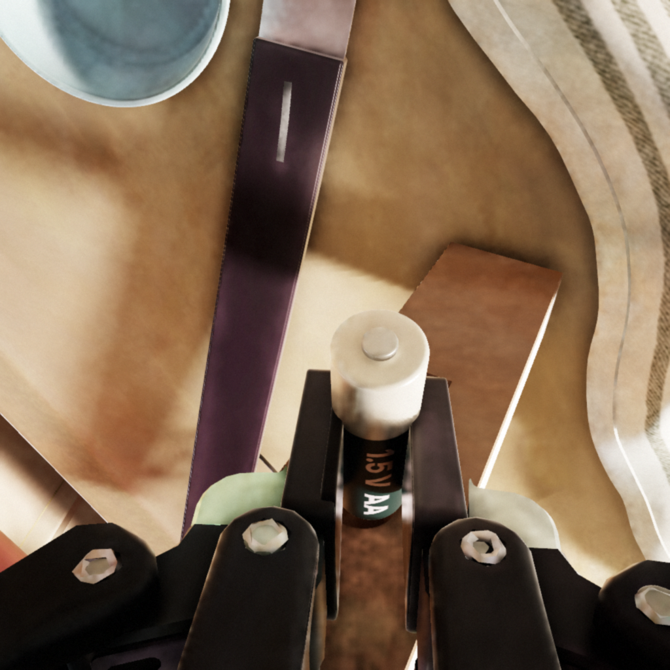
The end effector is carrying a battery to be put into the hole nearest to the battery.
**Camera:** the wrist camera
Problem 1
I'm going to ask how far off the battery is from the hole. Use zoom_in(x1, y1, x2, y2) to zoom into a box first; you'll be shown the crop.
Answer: zoom_in(150, 270, 550, 670)
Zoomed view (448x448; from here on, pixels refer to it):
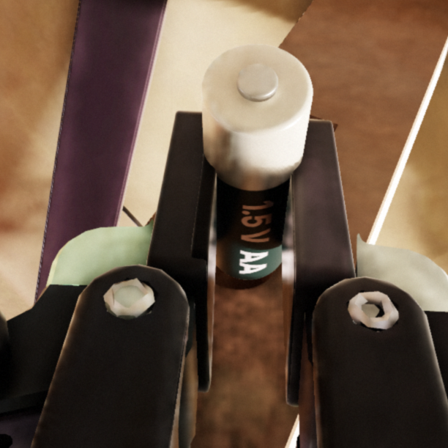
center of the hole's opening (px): x=234, y=254
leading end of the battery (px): x=246, y=244
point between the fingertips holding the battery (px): x=251, y=165
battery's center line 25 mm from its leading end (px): x=251, y=176
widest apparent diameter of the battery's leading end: 80 px
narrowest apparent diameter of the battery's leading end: 74 px
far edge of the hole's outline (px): x=240, y=223
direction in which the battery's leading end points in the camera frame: [0.02, 0.59, 0.81]
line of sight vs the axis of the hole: 42 deg
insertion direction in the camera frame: [-0.08, 0.81, 0.58]
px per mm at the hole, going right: 5.5
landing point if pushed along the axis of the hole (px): x=244, y=255
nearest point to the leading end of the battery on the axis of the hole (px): x=236, y=242

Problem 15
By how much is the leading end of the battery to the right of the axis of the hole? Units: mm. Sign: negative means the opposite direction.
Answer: 1.8

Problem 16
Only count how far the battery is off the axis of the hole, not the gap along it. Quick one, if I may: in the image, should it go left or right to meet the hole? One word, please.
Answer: left

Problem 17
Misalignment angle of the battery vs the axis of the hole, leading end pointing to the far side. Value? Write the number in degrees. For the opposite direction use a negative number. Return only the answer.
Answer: 19

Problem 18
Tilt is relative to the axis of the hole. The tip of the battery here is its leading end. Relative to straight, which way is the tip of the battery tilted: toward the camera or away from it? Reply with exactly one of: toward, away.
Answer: away

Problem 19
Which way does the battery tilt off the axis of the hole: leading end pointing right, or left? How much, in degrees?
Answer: right, 2 deg
